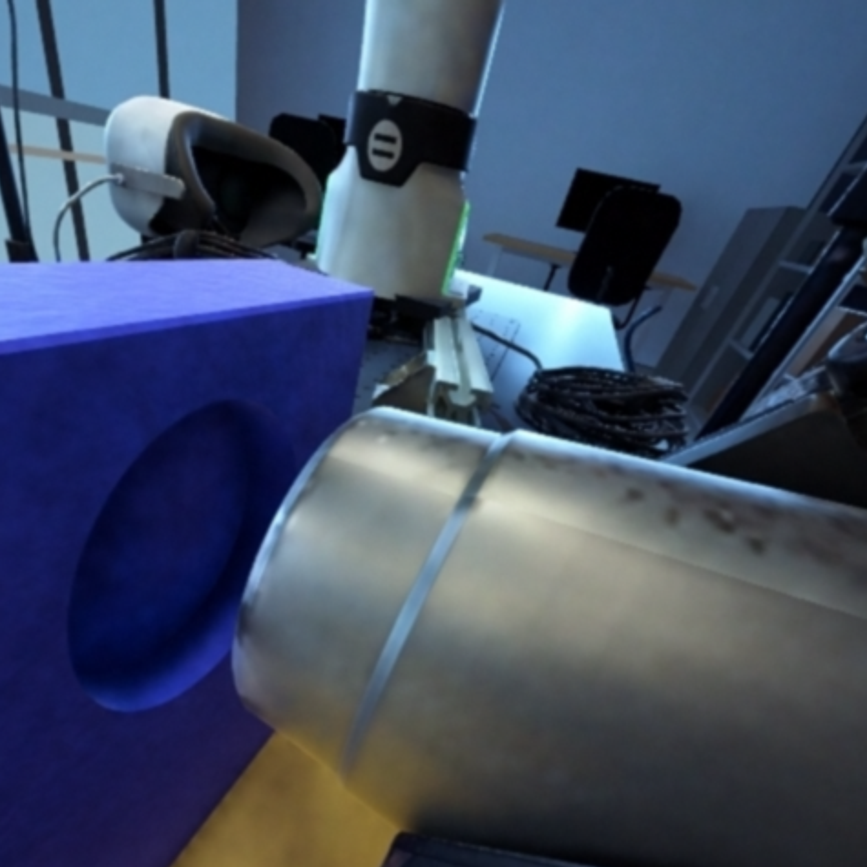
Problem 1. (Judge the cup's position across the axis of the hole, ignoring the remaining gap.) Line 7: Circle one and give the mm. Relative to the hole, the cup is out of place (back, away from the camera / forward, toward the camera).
Back, away from the camera, 1.1 mm
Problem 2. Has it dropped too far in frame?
No
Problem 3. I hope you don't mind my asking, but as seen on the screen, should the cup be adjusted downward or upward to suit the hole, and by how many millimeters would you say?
Downward, 8.3 mm
